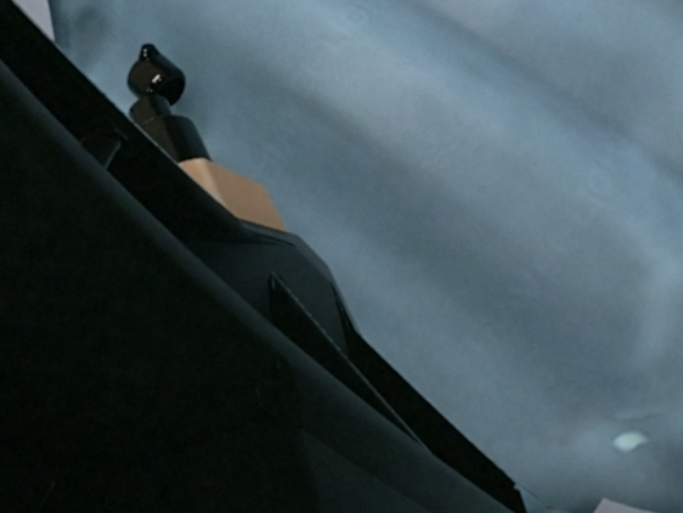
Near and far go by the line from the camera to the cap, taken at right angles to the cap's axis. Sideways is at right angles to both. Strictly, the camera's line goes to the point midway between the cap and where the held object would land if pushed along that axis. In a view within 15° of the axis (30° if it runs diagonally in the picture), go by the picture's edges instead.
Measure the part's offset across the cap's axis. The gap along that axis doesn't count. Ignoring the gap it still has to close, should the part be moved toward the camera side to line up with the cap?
No

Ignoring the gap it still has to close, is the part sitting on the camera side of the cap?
Yes

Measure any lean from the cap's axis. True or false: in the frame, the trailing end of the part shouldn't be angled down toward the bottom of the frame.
True

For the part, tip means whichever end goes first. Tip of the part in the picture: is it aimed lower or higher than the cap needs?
higher

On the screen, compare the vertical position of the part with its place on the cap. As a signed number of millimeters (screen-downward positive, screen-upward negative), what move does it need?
-7.2 mm

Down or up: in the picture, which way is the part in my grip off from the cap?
down

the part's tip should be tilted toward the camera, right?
yes

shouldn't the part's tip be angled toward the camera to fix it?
yes
